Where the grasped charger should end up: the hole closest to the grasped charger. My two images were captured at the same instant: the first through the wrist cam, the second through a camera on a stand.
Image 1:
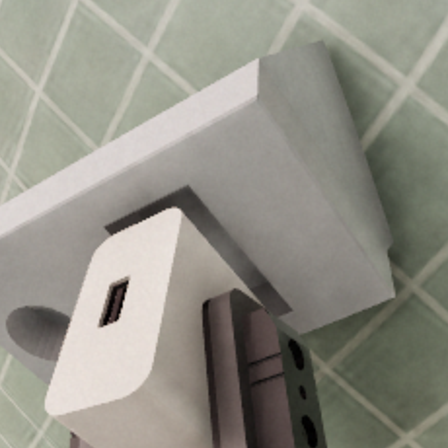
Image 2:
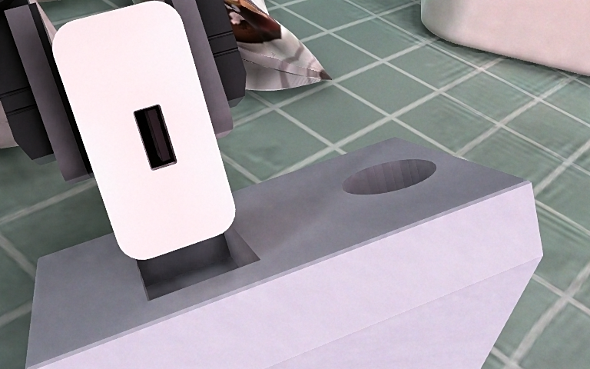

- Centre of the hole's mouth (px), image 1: (202, 271)
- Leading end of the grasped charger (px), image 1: (200, 289)
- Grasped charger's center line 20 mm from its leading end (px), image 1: (191, 353)
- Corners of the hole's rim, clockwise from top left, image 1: (103, 226), (188, 184), (293, 310), (213, 341)
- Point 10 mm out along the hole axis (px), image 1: (198, 299)
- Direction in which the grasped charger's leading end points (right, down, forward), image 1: [0.10, -0.51, 0.85]
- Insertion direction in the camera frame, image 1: [0.09, -0.51, 0.85]
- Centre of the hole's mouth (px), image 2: (187, 247)
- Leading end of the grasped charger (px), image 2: (168, 217)
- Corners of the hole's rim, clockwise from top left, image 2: (128, 237), (216, 207), (260, 259), (147, 301)
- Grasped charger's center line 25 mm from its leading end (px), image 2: (137, 120)
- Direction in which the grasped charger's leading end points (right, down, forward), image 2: [0.24, 0.93, 0.29]
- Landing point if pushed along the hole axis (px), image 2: (180, 253)
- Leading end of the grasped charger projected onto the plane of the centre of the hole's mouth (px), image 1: (203, 263)

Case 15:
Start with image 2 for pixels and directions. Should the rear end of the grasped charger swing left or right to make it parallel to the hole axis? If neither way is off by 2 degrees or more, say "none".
none

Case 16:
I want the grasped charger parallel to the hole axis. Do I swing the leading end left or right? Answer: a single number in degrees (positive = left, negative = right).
0

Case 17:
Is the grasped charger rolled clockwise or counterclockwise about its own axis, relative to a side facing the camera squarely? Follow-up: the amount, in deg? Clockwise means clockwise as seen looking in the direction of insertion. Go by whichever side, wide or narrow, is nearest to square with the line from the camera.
3 degrees counterclockwise

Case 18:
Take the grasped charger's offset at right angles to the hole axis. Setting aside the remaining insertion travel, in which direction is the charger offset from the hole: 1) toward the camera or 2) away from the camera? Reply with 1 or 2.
1

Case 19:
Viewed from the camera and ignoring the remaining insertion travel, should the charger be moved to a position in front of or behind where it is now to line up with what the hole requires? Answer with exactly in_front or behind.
behind

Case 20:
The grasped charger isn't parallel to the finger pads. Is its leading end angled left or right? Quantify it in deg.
0 degrees
